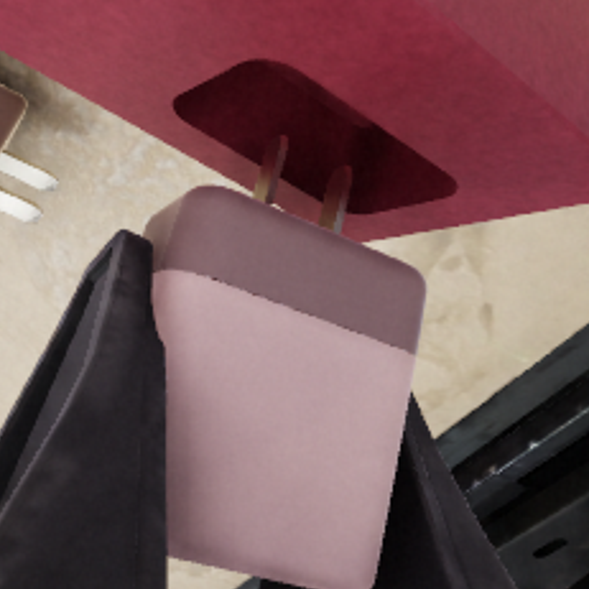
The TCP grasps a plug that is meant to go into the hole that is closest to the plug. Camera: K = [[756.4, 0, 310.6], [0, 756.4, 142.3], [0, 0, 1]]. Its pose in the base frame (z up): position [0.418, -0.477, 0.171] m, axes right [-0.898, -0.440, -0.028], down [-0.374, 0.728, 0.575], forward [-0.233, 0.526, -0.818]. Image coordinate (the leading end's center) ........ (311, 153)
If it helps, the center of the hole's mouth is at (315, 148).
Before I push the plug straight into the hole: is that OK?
No. Twist the plug 11 degrees clockwise, as seen from its tail end. Then slide it straight in.
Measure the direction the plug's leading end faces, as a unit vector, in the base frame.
[0.02, -0.50, -0.87]
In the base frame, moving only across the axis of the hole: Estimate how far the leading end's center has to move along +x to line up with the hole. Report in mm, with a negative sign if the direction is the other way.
-0.5
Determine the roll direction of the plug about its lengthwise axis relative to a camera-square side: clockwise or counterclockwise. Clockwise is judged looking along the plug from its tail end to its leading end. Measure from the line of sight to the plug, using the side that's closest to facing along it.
Clockwise
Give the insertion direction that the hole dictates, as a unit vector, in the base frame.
[0.00, -0.49, -0.87]
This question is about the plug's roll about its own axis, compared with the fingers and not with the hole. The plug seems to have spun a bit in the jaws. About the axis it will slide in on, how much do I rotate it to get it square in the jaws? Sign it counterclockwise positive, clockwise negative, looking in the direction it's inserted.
-10°
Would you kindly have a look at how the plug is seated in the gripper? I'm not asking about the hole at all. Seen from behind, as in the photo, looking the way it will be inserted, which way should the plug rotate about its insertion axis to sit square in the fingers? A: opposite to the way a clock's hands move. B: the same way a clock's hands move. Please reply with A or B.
B
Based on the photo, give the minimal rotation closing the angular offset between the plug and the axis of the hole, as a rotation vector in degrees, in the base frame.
[1, 1, -1]
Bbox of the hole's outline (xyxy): [157, 48, 474, 218]
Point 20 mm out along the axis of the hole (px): (285, 258)
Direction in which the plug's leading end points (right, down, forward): [0.22, -0.87, 0.44]
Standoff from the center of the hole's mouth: 1.1 mm
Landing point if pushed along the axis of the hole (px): (313, 147)
